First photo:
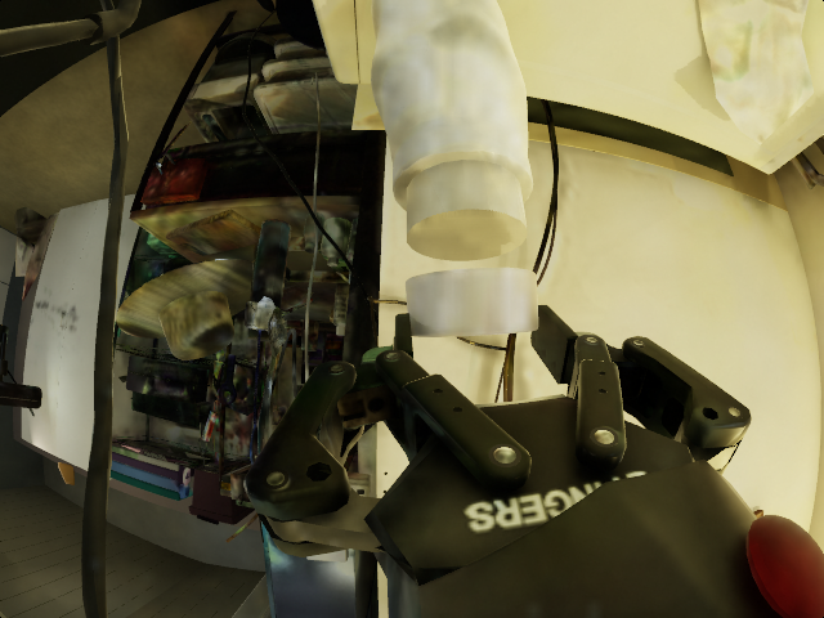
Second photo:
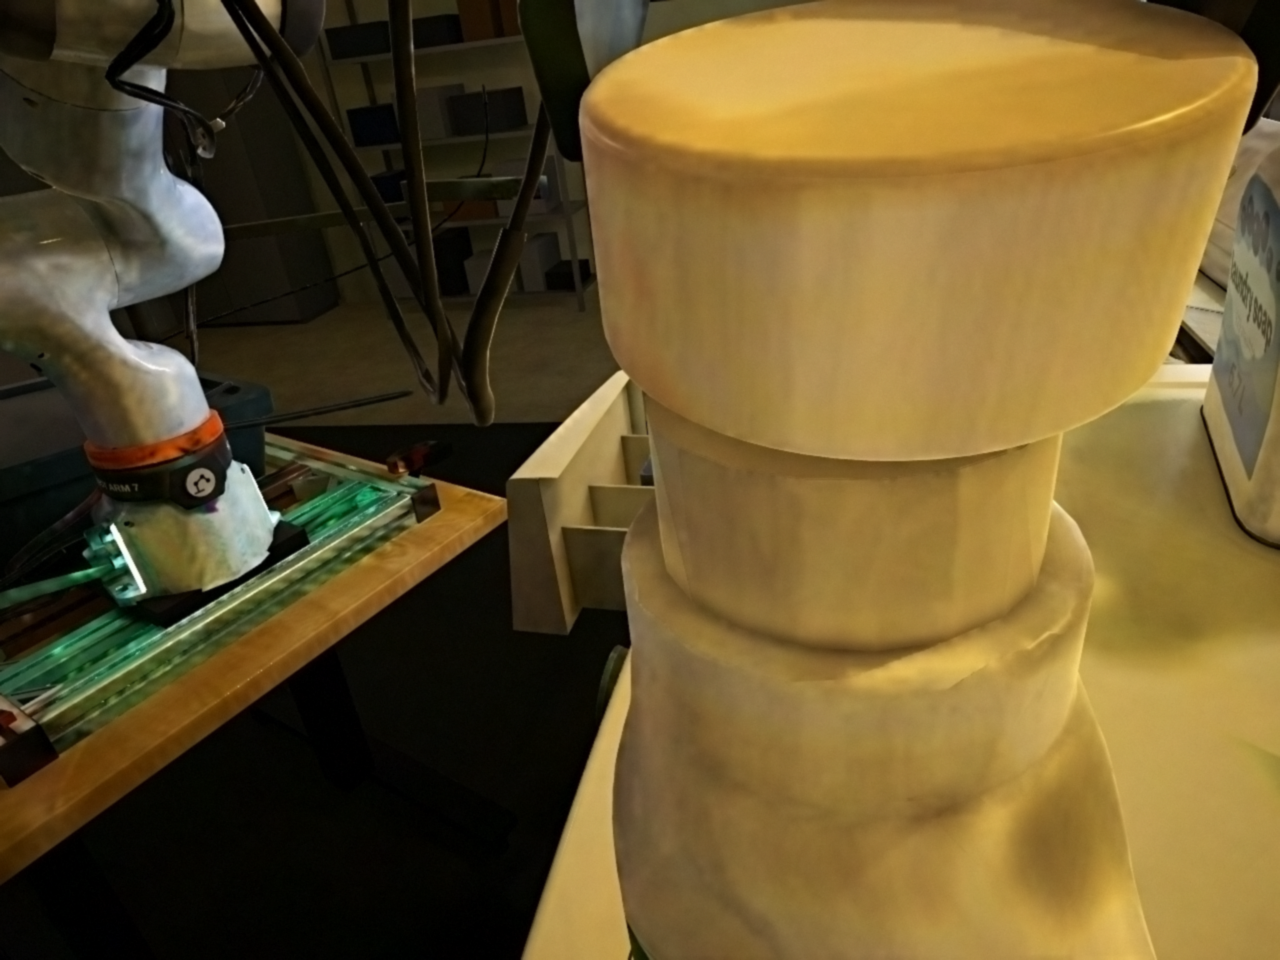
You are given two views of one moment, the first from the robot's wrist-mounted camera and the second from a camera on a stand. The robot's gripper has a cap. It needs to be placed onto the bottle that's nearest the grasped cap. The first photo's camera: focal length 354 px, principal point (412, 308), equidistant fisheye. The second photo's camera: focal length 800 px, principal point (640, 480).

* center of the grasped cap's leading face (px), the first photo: (470, 277)
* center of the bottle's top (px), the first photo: (467, 239)
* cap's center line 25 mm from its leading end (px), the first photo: (473, 330)
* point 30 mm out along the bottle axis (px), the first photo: (471, 303)
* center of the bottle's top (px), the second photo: (844, 382)
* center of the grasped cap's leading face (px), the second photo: (865, 302)
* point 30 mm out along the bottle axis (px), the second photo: (847, 150)
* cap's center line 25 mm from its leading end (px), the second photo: (884, 70)
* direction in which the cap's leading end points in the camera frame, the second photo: [0.11, 0.76, 0.64]
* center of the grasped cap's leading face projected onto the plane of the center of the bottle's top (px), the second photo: (863, 415)
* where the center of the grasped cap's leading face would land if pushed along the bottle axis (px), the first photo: (468, 248)
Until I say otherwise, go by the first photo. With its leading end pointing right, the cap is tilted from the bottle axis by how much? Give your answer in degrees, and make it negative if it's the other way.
0
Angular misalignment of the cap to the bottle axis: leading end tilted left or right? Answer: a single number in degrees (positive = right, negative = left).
0
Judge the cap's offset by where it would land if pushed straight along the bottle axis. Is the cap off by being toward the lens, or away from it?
Away from the lens, 11.2 mm.
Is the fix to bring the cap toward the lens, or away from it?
Toward the lens, 11.2 mm.
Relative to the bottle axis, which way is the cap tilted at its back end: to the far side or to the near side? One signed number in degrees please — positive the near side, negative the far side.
-12
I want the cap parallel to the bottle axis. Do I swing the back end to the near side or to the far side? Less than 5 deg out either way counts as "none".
near side
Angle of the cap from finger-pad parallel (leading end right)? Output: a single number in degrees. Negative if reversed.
0
